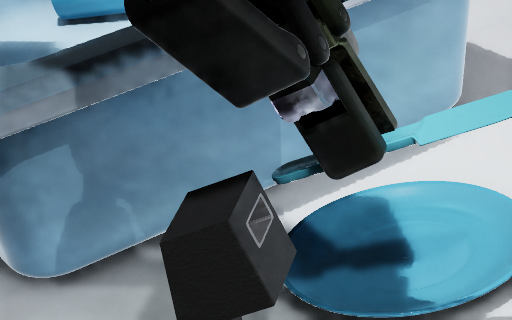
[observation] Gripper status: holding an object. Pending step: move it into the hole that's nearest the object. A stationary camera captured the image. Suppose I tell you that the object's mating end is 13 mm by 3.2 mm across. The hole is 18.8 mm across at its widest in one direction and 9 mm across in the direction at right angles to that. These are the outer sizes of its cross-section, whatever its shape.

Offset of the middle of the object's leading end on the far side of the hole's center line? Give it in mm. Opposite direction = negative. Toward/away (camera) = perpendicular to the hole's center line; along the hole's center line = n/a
+6
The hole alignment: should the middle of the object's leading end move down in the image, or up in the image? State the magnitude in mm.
13 mm down
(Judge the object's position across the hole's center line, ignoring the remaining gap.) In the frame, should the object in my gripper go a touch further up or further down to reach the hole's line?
down
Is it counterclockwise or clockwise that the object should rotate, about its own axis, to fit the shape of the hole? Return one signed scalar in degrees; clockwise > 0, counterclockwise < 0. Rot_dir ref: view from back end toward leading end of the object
-4
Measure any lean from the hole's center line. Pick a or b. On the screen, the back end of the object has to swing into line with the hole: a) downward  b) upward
b
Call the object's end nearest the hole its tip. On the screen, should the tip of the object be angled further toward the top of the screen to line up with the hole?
No
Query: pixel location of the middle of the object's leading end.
(273, 176)
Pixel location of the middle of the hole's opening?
(260, 220)
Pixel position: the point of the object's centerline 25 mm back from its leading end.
(338, 156)
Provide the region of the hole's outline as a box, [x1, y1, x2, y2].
[247, 196, 272, 245]
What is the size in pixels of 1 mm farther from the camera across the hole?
1.2
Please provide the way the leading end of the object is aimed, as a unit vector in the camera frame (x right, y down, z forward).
[-0.87, 0.27, 0.40]
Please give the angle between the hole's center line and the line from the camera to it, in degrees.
66
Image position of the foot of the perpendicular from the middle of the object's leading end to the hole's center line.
(279, 213)
